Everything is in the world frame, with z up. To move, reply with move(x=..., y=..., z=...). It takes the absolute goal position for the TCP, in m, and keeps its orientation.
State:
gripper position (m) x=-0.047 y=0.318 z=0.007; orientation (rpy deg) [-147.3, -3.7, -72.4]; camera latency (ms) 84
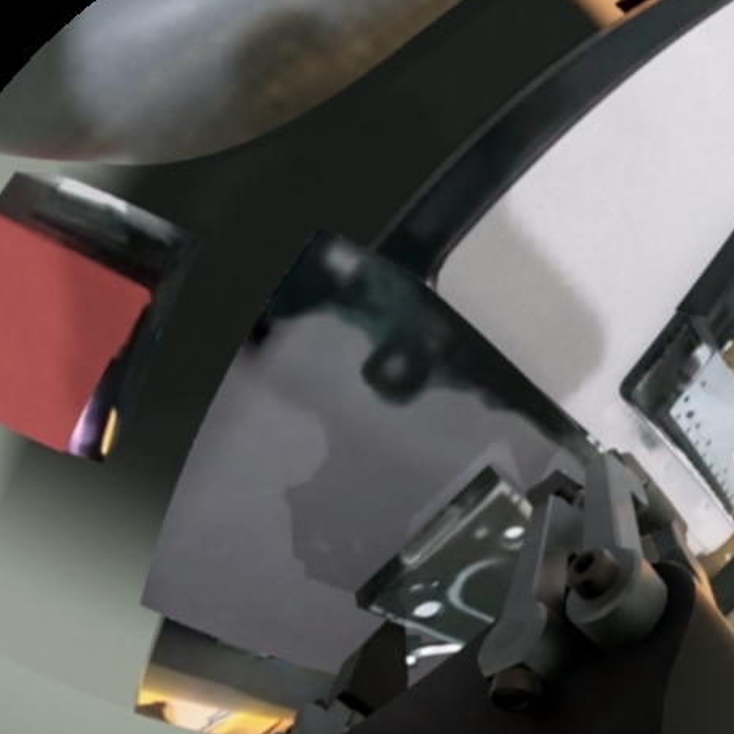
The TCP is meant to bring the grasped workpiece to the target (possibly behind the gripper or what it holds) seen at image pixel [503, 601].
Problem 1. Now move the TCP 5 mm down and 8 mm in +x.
move(x=-0.039, y=0.318, z=0.002)
